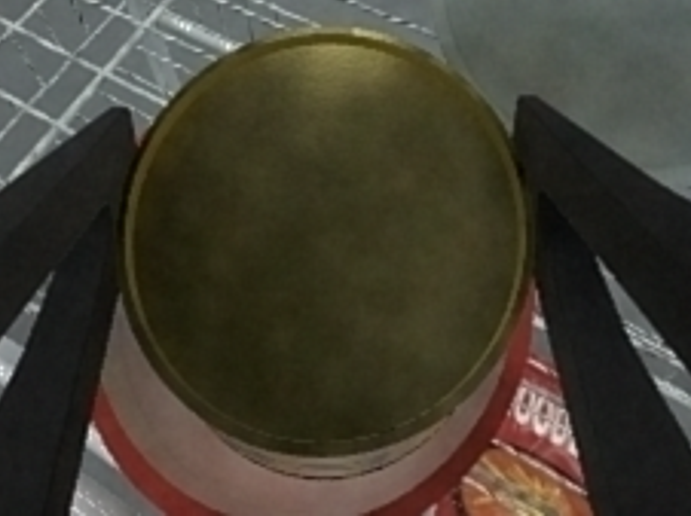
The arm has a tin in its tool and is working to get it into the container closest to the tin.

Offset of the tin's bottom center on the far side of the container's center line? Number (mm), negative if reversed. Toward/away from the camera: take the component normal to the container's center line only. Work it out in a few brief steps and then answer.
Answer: Bottom at (328, 276), container at (306, 250)
Gap along the axis ≈ 6.8 mm
Pushed straight in, it lands at (329, 286)
Its miss has a component of 39.2 px towards the camera
Scale that way ≈ 5.21 px/mm
Offset = 39.2 / 5.21 = 7.5 mm
Final answer: -7.5
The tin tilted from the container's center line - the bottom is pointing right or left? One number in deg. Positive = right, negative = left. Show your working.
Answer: Bottom at (328, 276)
30 mm back along its center line: (327, 222)
If it were straight, that would be at (324, 221)
The difference has a component of 3.2 px right
At about 6.23 px/mm, that's 3.2 / 6.23 = 0.5 mm
Its top leans asin(0.5 / 30) = 1° that way, so its bottom points left
Final answer: -1
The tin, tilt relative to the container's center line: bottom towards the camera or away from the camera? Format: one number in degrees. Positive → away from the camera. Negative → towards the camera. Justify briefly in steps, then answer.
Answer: Bottom at (328, 276)
30 mm back along its center line: (327, 222)
If it were straight, that would be at (324, 221)
The difference has a component of 2.1 px towards the camera
At about 6.32 px/mm, that's 2.1 / 6.32 = 0.3 mm
Its top leans asin(0.3 / 30) = 1° that way, so its bottom points away from the camera
Final answer: +1
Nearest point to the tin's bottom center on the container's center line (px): (304, 239)
